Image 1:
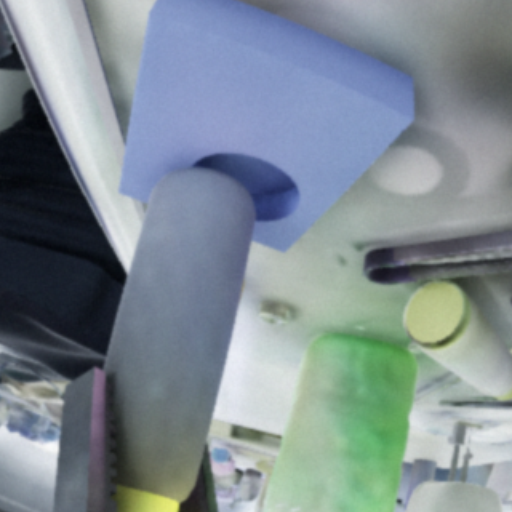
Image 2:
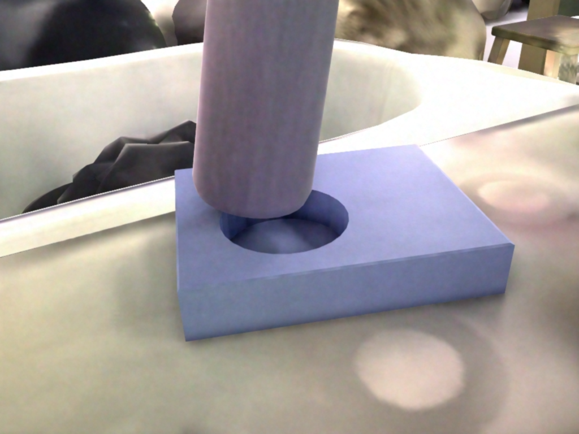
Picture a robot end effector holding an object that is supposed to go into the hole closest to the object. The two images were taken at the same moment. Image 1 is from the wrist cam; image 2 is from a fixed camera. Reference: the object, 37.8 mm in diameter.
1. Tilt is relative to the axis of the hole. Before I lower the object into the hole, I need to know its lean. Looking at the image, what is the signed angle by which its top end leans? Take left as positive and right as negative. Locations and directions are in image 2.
-10°

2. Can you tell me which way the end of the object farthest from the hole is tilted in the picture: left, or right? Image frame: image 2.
Right

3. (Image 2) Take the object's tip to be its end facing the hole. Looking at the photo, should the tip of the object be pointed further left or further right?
It should be pointed further right.

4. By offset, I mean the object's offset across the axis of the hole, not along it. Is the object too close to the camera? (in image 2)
No.

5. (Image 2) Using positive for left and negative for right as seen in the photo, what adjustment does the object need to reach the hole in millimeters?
-9.7 mm

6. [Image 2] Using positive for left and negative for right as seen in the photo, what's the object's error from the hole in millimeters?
+9.7 mm
